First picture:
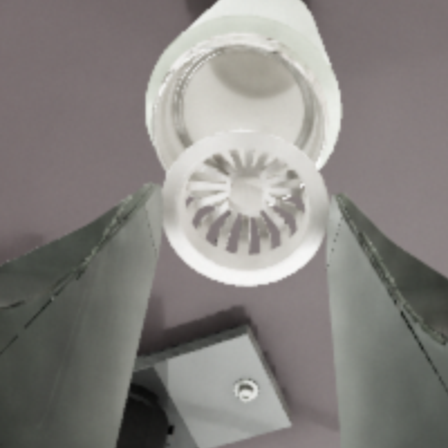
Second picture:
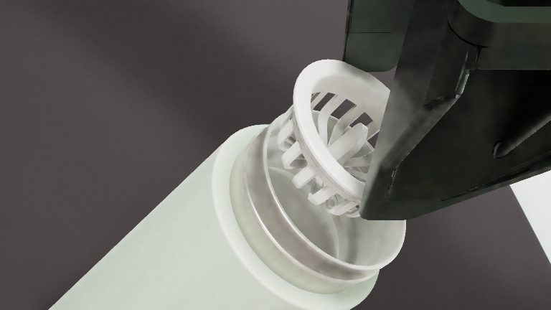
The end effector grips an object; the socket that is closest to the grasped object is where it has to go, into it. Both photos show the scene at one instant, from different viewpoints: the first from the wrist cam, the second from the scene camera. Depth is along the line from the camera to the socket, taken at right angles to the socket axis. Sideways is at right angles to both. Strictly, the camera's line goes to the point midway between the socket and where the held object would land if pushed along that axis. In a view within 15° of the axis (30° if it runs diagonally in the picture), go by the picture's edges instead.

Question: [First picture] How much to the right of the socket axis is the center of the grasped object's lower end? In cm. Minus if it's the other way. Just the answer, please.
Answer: 0.55
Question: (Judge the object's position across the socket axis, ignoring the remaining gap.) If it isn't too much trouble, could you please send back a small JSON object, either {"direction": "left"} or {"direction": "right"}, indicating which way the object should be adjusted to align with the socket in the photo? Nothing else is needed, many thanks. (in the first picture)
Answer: {"direction": "left"}
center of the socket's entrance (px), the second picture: [338, 185]
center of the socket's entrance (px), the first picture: [238, 130]
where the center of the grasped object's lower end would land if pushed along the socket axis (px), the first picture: [249, 174]
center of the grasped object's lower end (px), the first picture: [247, 186]
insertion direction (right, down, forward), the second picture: [-0.58, 0.50, 0.64]
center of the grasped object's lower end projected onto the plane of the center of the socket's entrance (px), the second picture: [301, 182]
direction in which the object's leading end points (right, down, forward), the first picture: [0.08, -0.35, 0.93]
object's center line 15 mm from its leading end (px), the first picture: [244, 208]
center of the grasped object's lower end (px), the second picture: [323, 165]
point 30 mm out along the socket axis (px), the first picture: [229, 167]
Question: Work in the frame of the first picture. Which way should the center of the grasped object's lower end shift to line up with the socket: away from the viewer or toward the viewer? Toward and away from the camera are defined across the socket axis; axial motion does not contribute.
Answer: toward
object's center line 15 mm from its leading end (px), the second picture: [360, 134]
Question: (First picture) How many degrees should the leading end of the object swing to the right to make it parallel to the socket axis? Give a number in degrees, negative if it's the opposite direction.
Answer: 0
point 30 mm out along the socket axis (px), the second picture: [413, 128]
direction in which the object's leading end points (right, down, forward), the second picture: [-0.58, 0.50, 0.64]
